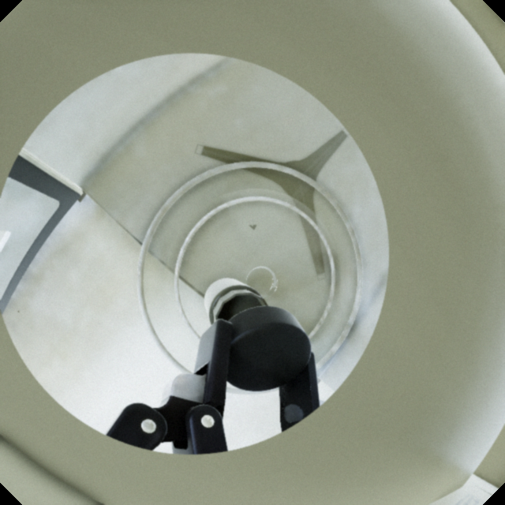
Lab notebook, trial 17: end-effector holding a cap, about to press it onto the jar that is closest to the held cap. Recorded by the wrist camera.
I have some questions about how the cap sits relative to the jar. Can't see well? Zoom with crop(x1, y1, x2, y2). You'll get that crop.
crop(160, 250, 320, 410)
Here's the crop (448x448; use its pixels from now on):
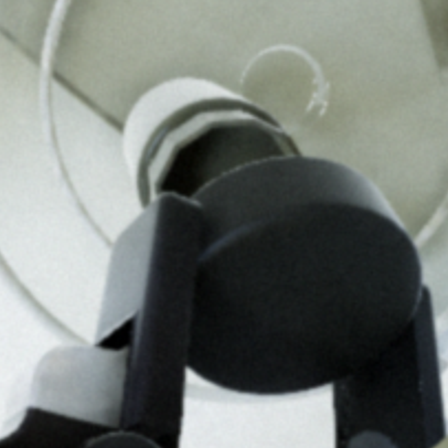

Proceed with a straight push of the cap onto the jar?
Not yet. Swing the cap's rear end 2.7° right and 18.4° up in the image, pivoting on its leading end. Move the cap 1.4 mm up in the image. Then guide it straight on.
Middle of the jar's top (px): (235, 197)
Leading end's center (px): (277, 252)
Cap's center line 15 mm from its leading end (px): (298, 308)
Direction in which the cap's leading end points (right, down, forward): [-0.20, -0.30, 0.93]
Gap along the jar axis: 33.0 mm
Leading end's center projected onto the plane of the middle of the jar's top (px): (235, 203)
